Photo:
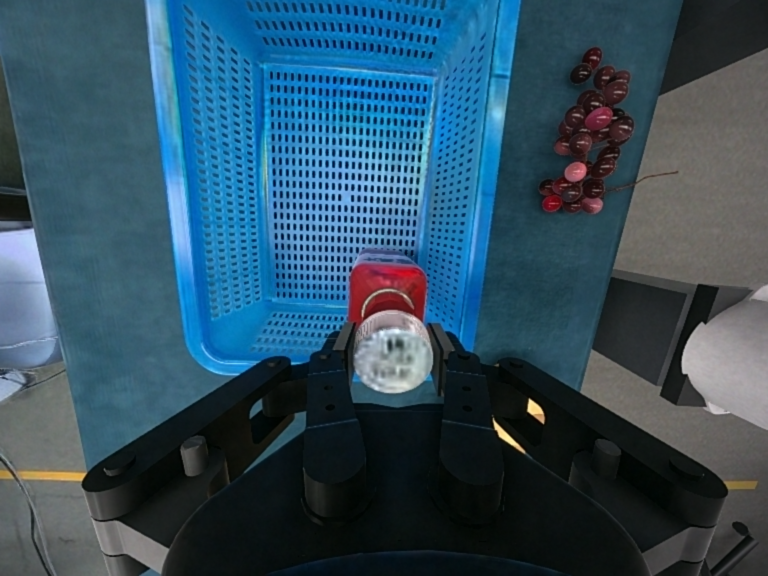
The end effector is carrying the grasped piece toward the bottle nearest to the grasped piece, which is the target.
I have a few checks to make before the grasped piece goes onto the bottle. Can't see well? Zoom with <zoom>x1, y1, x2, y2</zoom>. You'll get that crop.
<zoom>310, 250, 450, 390</zoom>
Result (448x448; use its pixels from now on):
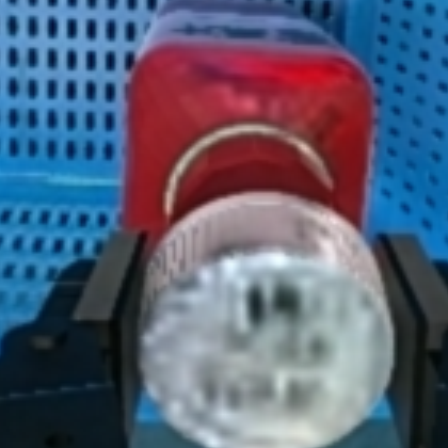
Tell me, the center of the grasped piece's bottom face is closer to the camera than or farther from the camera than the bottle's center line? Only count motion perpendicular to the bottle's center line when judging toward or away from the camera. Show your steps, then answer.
Leading end at (262, 299), bottle at (256, 239)
Gap along the axis ≈ 18.4 mm
Pushed straight on, it lands at (255, 257)
Its miss has a component of 17.2 px farther from the camera
Scale that way ≈ 5.0 px/mm
Offset = 17.2 / 5.0 = 3.4 mm
=> farther
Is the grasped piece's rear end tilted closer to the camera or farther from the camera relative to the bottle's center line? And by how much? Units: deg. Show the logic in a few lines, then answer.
If it were straight, the grasped piece would be seen about 25° from end-on
It's seen about 34° from end-on
Its rear end leans 34 - 25 = 9° farther from the camera, so its leading end points closer to the camera
=> farther, 9 degrees
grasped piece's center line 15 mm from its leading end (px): (264, 354)
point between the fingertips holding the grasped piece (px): (262, 296)
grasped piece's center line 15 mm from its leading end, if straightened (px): (268, 341)
